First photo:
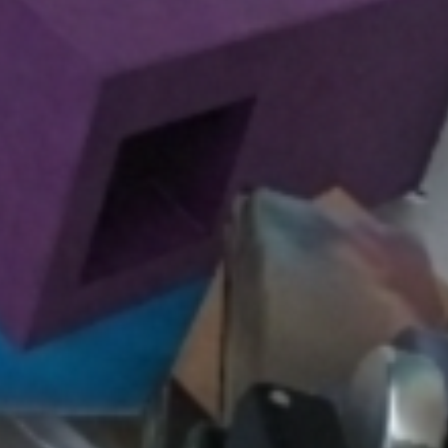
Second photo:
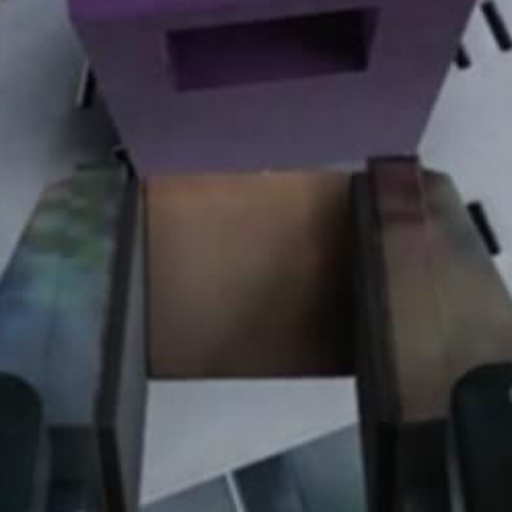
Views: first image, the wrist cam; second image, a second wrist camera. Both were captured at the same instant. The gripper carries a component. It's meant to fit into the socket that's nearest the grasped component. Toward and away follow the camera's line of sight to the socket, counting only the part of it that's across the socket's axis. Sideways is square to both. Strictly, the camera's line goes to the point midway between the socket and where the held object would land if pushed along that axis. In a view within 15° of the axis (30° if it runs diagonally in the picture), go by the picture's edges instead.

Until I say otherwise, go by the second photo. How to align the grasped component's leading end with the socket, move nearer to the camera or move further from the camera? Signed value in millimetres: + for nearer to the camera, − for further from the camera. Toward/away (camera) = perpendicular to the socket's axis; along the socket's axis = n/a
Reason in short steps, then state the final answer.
The second photo: leading end at (247, 184), socket at (268, 52)
The first photo: leading end at (254, 277), socket at (168, 190)
Let g be the gap along the axis, d the offset away from the second photo's camera, and s the offset to the right in the second photo
s ≈ -3.7 mm
In the second photo it looks 12.8 mm out along the axis: 0.95 g + 0.3 d = 12.8
In the first photo it looks 0.4 mm across the axis (down is positive): -0.69 d - 0.72 s = 0.4
Solving: g = 12.4 mm, d = 3.3 mm
So: 3.3
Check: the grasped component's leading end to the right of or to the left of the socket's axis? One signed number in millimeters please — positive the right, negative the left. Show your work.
Leading end at (247, 184), socket at (268, 52)
Gap along the axis ≈ 12.4 mm
Pushed straight in, it lands at (233, 66)
Its miss has a component of 36.3 px to the left
Scale that way ≈ 9.9 px/mm
Offset = 36.3 / 9.9 = 3.7 mm
So: -3.7
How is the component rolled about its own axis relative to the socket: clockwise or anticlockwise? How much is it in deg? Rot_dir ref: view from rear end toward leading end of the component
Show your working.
Across its leading end, its midline runs from (150, 186) to (345, 181)
Matched to the socket, that would run from (150, 186) to (345, 181)
So it's rolled about 0°
So: 0°
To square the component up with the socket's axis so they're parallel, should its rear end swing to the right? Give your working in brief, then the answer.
Leading end at (247, 184)
10 mm back along its center line: (249, 282)
If it were straight, that would be at (258, 281)
The difference has a component of 9.5 px to the left
At about 10.03 px/mm, that's 9.5 / 10.03 = 0.9 mm
Its rear end leans asin(0.9 / 10) = 5° that way, so its leading end points to the right
So: yes
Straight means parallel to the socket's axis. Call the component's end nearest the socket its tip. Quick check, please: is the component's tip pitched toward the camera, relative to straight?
Yes
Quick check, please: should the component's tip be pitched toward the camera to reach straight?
No
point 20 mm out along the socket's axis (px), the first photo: (290, 306)
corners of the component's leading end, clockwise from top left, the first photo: (227, 244), (339, 183), (278, 306), (167, 373)
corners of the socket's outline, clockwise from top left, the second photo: (156, 32), (380, 5), (366, 70), (172, 93)
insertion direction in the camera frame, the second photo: [-0.10, -0.98, 0.19]
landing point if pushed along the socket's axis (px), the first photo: (182, 207)
